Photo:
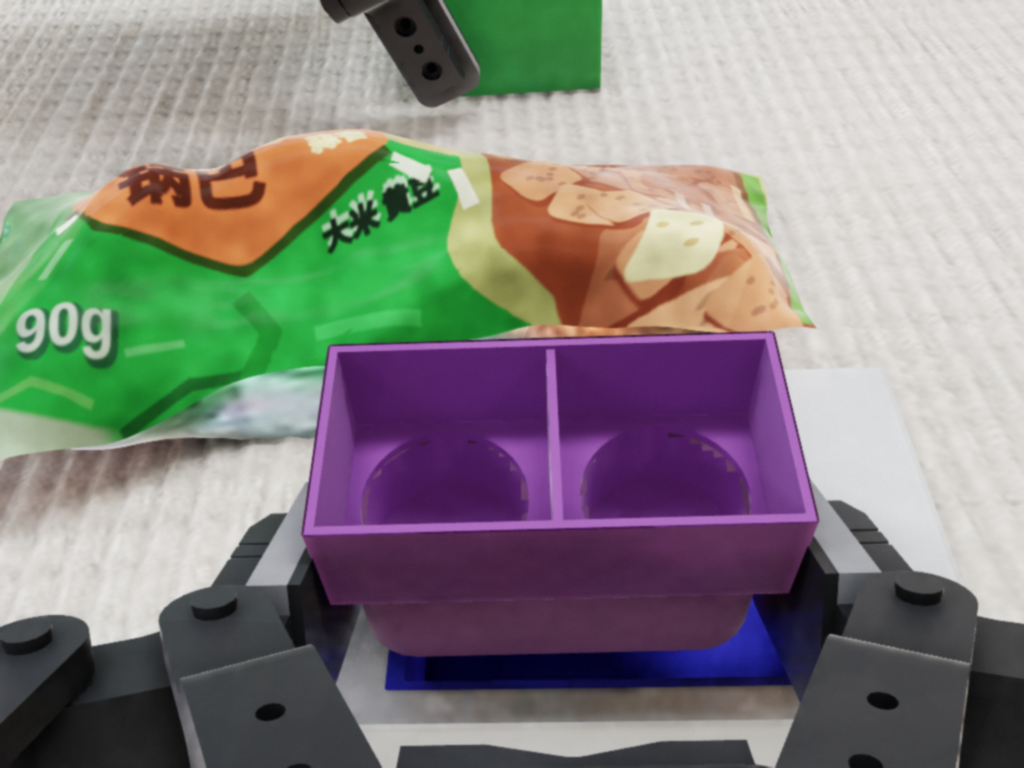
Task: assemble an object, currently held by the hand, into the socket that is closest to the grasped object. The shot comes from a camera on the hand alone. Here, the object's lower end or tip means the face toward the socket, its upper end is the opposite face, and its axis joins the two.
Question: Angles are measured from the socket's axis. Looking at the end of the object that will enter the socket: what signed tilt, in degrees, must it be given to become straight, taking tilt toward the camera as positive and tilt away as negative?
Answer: 6°

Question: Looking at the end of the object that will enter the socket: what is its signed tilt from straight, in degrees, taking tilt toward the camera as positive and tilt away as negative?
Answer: -6°

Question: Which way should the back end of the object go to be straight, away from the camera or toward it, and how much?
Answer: Away from the camera, 6 degrees.

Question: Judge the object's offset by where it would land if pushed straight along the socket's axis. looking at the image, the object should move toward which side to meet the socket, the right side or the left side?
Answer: the right side
